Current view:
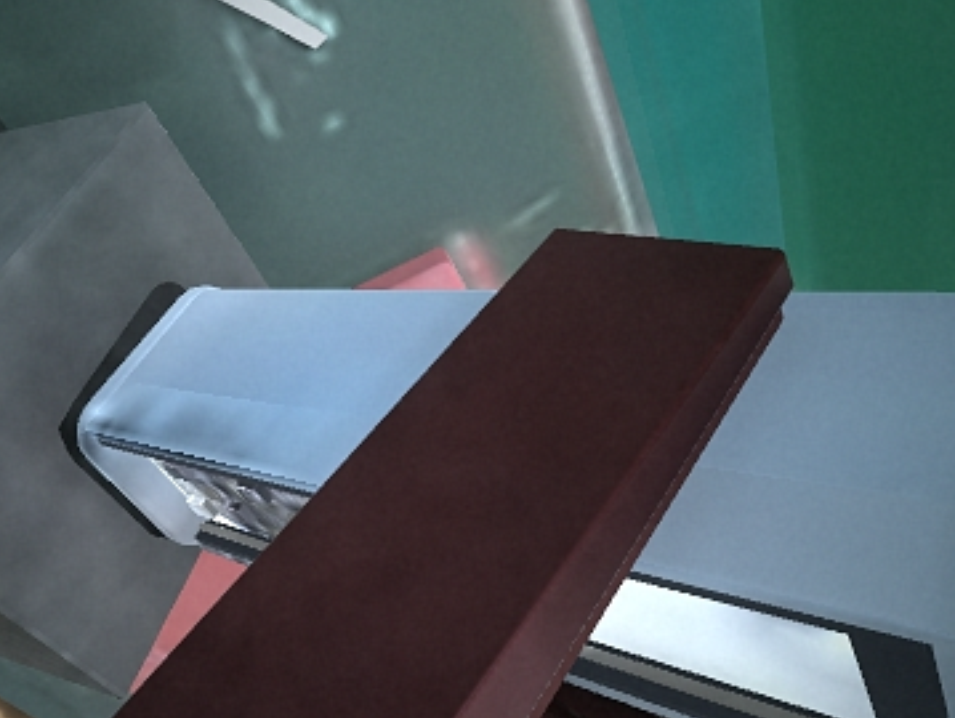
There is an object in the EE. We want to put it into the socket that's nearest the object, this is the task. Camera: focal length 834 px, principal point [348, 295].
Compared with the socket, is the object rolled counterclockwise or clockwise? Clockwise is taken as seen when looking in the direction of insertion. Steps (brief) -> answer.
Across its leading end, its midline runs from [125, 498] to [250, 337]
Matched to the socket, that would run from [128, 500] to [248, 335]
So it's rolled about 2° clockwise
=> clockwise
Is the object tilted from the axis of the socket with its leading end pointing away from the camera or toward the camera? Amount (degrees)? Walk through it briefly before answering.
If it were straight, the object would be seen about 47° from end-on
It's seen about 37° from end-on
Its back end leans 47 - 37 = 10° toward the camera, so its leading end points away from the camera
=> away, 10 degrees
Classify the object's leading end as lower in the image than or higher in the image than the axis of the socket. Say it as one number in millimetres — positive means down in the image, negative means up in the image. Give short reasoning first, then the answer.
Leading end at [191, 412], socket at [168, 408]
Gap along the axis ≈ 5.3 mm
Pushed straight in, it lands at [167, 411]
Its miss has a component of 2.7 px down in the image
Scale that way ≈ 6.34 px/mm
Offset = 2.7 / 6.34 = 0.4 mm
=> 0.4
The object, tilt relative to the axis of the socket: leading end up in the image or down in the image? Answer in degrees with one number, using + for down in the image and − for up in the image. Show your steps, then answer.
Leading end at [191, 412]
50 mm back along its center line: [451, 458]
If it were straight, that would be at [490, 435]
The difference has a component of 25.3 px down in the image
At about 8.53 px/mm, that's 25.3 / 8.53 = 3.0 mm
Its back end leans asin(3.0 / 50) = 3° that way, so its leading end points up in the image
=> -3
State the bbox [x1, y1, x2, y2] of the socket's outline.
[48, 266, 258, 551]
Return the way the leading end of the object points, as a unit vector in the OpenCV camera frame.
[-0.72, -0.01, 0.69]
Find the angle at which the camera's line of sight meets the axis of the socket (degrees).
45 degrees
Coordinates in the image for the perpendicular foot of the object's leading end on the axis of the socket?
[193, 410]
